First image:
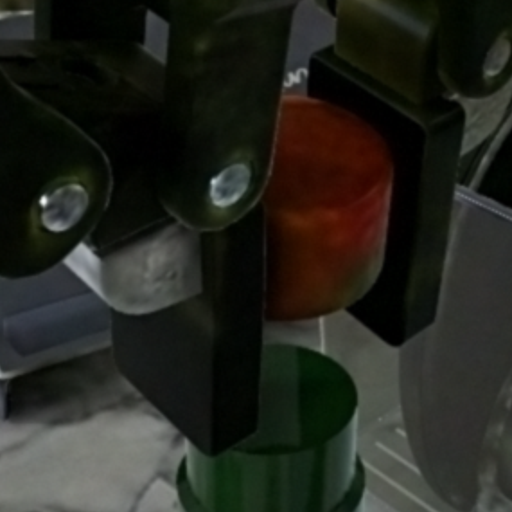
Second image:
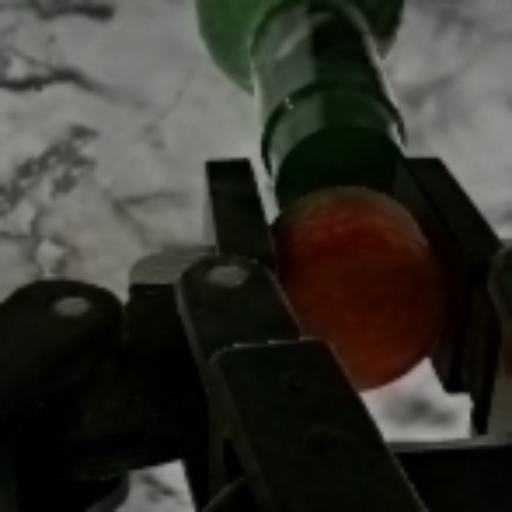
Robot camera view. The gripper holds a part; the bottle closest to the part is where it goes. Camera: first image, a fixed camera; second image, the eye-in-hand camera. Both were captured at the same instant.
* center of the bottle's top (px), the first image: (271, 395)
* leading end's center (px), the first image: (280, 250)
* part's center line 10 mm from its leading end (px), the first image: (282, 187)
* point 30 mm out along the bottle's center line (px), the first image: (268, 195)
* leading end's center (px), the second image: (339, 266)
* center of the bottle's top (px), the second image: (343, 186)
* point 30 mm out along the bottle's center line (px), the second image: (369, 296)
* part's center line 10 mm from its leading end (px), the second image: (353, 298)
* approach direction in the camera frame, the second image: [0.02, -0.51, 0.86]
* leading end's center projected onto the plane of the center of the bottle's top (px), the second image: (325, 194)
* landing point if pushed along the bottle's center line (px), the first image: (281, 380)
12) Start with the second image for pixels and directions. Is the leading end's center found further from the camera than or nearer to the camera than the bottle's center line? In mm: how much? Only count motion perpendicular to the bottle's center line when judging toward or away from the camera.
0.7 mm further
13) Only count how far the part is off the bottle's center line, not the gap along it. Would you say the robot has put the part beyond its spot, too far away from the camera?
Yes
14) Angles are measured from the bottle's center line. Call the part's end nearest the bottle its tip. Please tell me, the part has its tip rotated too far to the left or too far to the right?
Too far to the left.
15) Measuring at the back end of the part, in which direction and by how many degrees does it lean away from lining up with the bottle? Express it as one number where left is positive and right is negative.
-6°
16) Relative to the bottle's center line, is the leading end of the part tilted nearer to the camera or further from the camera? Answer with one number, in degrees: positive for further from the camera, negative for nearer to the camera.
6
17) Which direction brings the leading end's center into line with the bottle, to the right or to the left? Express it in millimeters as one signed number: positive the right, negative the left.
3.3
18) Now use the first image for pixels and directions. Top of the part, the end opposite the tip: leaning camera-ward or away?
Camera-ward
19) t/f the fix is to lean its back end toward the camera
false
